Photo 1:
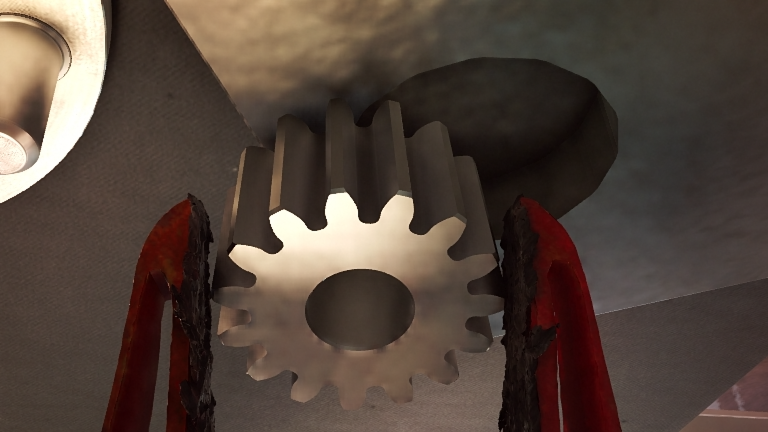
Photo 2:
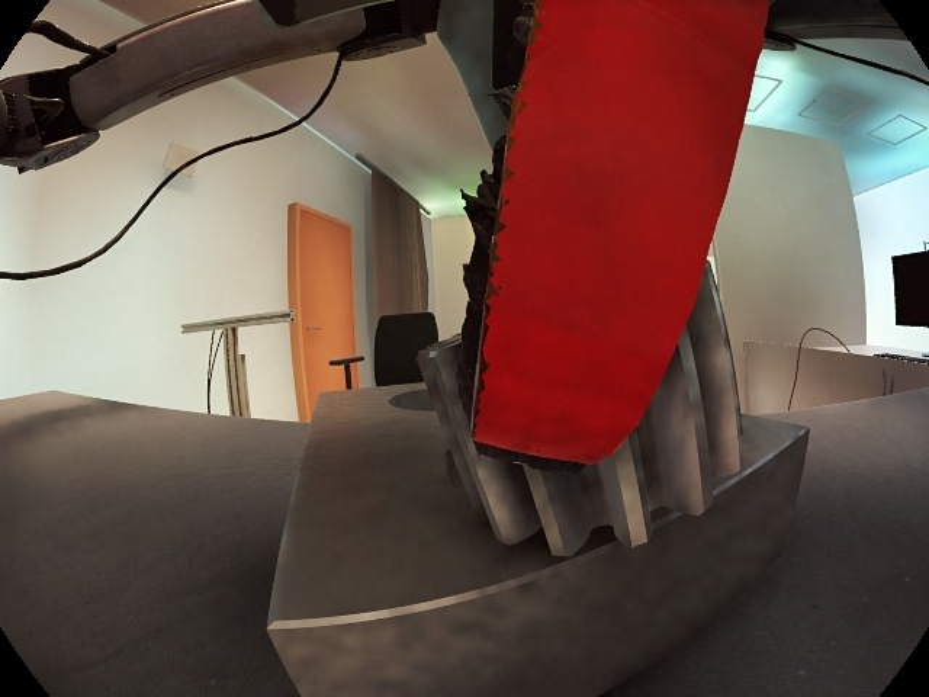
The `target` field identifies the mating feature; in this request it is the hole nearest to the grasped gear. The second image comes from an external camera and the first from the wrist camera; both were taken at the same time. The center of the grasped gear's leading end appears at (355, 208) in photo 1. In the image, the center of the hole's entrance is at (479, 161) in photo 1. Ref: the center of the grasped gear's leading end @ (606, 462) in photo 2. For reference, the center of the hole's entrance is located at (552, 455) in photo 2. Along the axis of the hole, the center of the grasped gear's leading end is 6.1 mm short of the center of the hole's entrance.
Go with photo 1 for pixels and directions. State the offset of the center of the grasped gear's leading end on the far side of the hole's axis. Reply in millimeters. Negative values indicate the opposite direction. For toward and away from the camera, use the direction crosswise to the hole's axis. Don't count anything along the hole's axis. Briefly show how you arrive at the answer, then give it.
Photo 1: leading end at (355, 208), hole at (479, 161)
Photo 2: leading end at (606, 462), hole at (552, 455)
Let g be the gap along the axis, d the offset away from photo 1's camera, and s the offset to the right in photo 1
s ≈ -21.5 mm
In photo 1 it looks 3.9 mm out along the axis: 0.76 g + 0.65 d + 0.06 s = 3.9
In photo 2 it looks 8.4 mm across the axis (right is positive): 0.94 d - 0.35 s = 8.4
Solving: g = 6.0 mm, d = 0.9 mm
=> 0.9

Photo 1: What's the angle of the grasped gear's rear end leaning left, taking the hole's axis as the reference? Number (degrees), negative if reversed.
-1

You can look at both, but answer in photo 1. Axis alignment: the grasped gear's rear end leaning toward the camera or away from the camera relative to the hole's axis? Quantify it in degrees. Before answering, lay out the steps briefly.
If it were straight, the grasped gear would be seen about 52° from end-on
It's seen about 36° from end-on
Its rear end leans 52 - 36 = 16° toward the camera, so its leading end points away from the camera
=> toward, 16°
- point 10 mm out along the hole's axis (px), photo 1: (488, 208)
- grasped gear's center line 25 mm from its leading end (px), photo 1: (360, 310)
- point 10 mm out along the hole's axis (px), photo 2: (552, 408)
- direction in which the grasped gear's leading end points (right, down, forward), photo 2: [0.33, 0.94, 0.08]
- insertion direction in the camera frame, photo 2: [0.06, 1.00, 0.07]
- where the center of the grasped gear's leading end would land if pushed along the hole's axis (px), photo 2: (604, 497)
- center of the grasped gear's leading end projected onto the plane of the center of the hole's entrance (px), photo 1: (354, 180)

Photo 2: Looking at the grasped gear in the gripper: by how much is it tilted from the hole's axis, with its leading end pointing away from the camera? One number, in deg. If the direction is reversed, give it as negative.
6

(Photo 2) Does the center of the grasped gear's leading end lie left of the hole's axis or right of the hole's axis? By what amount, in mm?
right, 9.7 mm

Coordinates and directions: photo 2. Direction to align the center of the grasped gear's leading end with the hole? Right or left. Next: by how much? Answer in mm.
left, 9.7 mm
